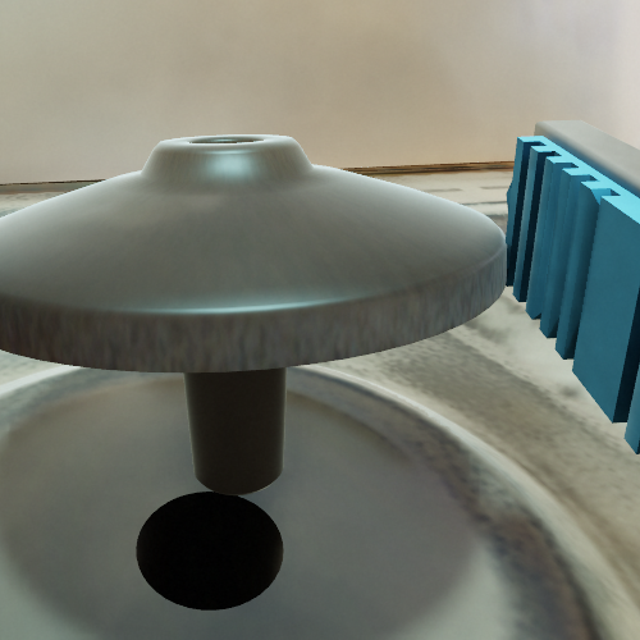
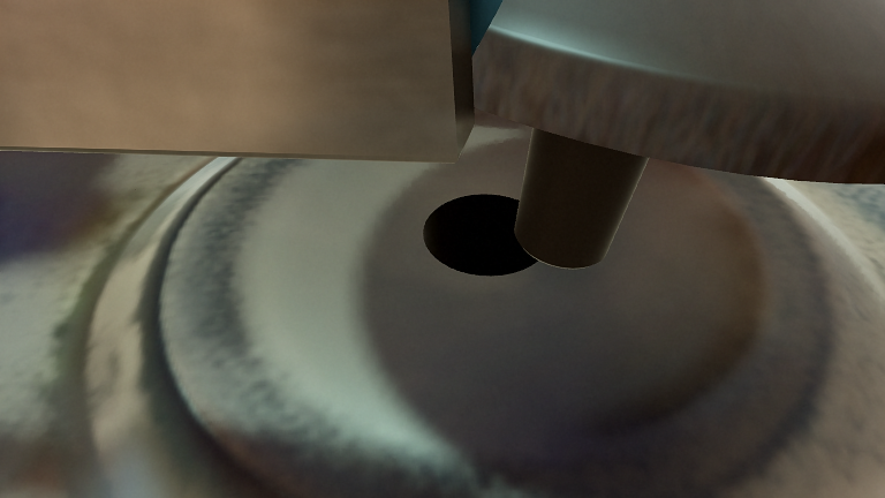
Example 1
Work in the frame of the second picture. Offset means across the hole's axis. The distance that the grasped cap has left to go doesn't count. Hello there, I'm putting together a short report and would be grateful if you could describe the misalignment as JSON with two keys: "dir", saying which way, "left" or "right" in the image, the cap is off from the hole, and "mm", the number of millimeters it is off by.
{"dir": "right", "mm": 12}

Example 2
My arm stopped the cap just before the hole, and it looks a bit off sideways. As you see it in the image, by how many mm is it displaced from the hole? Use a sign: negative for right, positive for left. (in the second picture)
-12 mm

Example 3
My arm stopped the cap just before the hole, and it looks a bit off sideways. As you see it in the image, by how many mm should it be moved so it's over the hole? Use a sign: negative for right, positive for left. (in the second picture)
+12 mm

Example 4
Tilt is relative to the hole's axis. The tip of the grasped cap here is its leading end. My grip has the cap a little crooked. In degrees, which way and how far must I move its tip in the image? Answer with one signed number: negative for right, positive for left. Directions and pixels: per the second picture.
-8°

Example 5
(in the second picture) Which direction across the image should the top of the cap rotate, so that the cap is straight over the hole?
Left

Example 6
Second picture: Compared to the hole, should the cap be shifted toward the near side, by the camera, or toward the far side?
Toward the far side, 5 mm.

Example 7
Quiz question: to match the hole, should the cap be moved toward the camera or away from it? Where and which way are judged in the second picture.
Away from it

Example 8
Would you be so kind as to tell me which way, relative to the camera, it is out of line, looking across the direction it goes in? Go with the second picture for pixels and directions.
Toward the camera

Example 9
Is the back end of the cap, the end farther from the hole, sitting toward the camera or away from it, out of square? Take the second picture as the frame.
Away from it

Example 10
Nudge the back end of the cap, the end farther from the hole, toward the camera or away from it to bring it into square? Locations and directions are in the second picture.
Toward the camera

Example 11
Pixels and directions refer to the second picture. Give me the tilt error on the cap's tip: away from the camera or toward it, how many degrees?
Toward the camera, 6°
